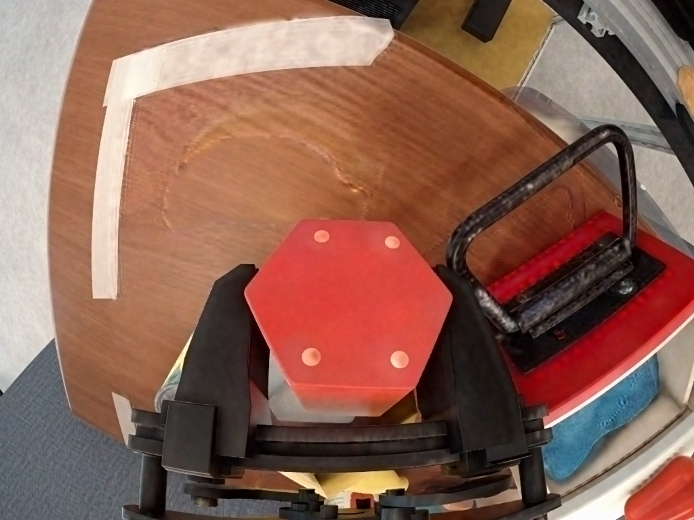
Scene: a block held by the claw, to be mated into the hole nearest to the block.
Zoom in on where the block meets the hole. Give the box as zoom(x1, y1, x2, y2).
zoom(160, 160, 520, 520)
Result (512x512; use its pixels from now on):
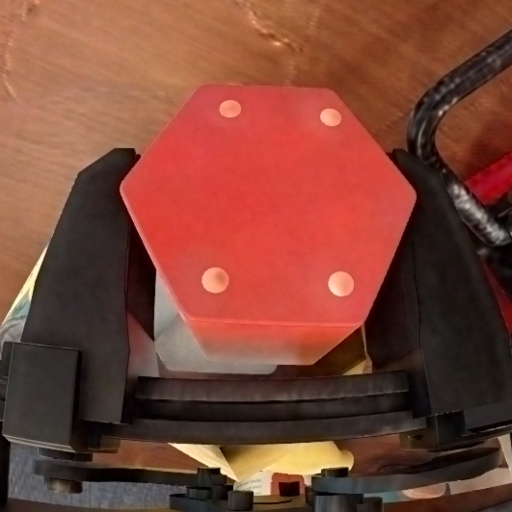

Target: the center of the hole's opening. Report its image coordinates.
[221, 298]

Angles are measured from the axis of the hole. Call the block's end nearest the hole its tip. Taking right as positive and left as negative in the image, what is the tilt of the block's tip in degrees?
-3°

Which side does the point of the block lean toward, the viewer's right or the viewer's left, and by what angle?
The viewer's left, 3°

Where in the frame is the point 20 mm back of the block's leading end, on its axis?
[264, 244]

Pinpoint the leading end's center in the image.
[259, 278]

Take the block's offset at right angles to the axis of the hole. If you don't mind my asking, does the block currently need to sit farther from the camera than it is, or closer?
farther

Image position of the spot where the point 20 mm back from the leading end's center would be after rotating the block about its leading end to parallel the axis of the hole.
[252, 214]

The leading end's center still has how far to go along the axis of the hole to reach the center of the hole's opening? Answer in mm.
8.5 mm

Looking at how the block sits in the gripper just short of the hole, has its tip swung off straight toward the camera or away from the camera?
Its tip has swung 18° away from the camera.

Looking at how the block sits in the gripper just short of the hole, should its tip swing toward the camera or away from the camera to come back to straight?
Its tip should swing 18° toward the camera.

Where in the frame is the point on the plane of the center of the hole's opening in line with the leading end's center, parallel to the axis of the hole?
[261, 299]

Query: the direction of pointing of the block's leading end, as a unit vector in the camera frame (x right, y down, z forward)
[-0.06, 0.56, 0.83]

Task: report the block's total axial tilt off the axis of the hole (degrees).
19
